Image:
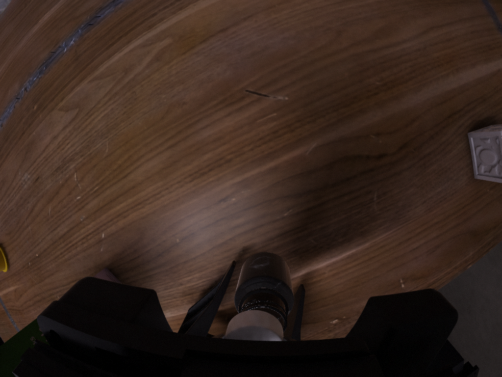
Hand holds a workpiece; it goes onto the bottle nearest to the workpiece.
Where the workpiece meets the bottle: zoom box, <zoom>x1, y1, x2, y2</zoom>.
<zoom>200, 277, 300, 377</zoom>
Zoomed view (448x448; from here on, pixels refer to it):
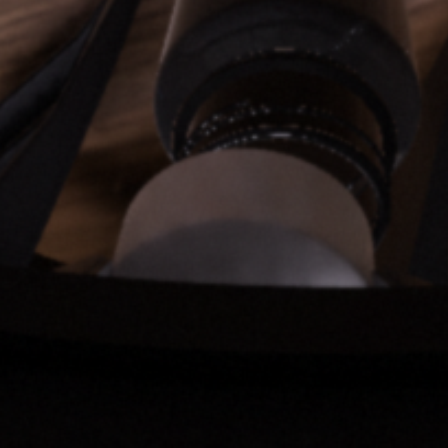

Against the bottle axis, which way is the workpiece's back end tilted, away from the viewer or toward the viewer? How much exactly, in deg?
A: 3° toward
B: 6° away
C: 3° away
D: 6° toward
D

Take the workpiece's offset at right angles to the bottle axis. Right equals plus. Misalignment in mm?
-4.7 mm

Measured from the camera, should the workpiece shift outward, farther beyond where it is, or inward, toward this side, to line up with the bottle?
Inward
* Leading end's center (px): (246, 250)
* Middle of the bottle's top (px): (280, 216)
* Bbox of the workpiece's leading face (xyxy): [122, 147, 372, 340]
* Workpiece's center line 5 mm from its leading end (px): (244, 269)
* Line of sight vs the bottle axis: 40°
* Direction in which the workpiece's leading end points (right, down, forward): [0.07, -0.03, 1.00]
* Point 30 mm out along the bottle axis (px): (271, 357)
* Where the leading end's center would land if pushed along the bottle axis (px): (247, 233)
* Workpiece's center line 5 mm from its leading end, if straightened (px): (244, 271)
